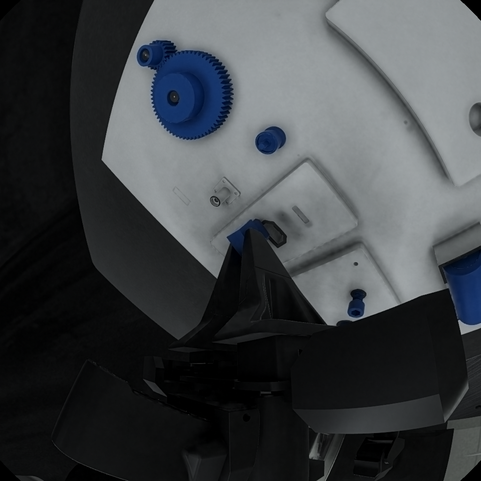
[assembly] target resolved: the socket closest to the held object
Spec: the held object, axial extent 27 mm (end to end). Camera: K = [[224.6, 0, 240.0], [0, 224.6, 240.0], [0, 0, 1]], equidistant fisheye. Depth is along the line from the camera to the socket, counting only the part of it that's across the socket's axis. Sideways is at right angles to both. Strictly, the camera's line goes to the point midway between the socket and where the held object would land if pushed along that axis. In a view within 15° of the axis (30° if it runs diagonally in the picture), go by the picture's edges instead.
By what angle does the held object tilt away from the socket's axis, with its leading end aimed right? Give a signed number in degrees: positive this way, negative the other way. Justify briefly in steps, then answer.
Leading end at [260, 229]
20 mm back along its center line: [247, 242]
If it were straight, that would be at [248, 246]
The difference has a component of 3.0 px left
At about 1.57 px/mm, that's 3.0 / 1.57 = 1.9 mm
Its back end leans asin(1.9 / 20) = 5° that way, so its leading end points right
=> 5
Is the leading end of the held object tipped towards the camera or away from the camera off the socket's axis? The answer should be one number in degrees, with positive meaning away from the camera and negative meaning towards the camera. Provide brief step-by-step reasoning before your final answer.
If it were straight, the held object would be seen about 43° from end-on
It's seen about 36° from end-on
Its back end leans 43 - 36 = 7° towards the camera, so its leading end points away from the camera
=> 7
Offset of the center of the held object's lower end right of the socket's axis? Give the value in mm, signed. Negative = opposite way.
-9.1
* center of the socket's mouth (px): [273, 233]
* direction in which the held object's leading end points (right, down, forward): [0.48, -0.45, 0.75]
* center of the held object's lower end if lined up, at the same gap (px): [271, 237]
